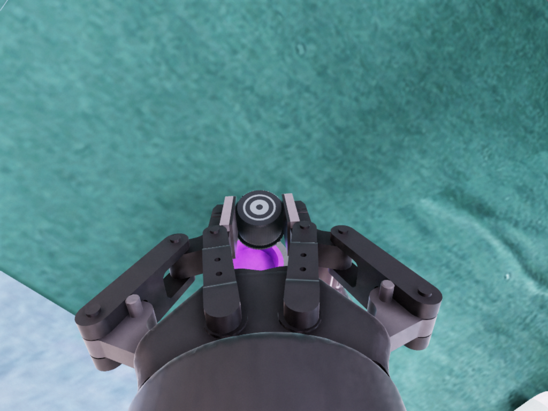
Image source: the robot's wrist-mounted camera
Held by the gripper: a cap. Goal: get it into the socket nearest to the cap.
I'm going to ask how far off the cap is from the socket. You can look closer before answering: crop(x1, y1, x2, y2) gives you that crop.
crop(170, 180, 310, 320)
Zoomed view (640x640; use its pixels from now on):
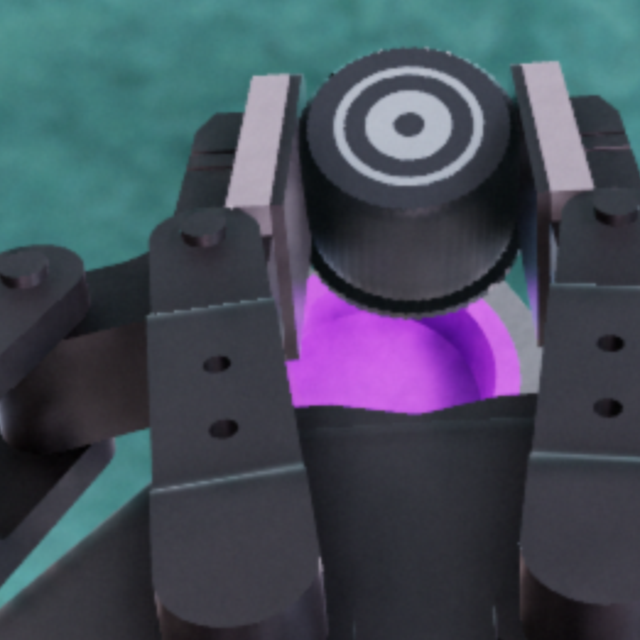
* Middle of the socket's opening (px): [395, 361]
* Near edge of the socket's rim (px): [367, 447]
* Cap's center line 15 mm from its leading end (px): [410, 157]
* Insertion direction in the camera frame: [-0.23, 0.67, 0.70]
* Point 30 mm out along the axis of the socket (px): [435, 245]
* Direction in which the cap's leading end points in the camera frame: [-0.01, 0.61, 0.79]
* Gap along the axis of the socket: 35 mm
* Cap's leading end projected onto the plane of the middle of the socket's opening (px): [367, 361]
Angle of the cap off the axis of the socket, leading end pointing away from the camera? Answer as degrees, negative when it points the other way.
9
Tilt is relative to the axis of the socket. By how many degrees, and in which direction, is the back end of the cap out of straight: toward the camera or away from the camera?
9°, toward the camera
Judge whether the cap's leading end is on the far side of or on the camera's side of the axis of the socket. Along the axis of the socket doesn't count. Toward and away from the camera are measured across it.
Camera's side
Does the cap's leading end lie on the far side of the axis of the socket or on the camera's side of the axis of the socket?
Camera's side
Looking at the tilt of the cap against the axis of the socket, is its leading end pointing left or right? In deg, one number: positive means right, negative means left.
11
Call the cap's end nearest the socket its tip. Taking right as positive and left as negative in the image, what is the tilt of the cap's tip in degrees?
11°
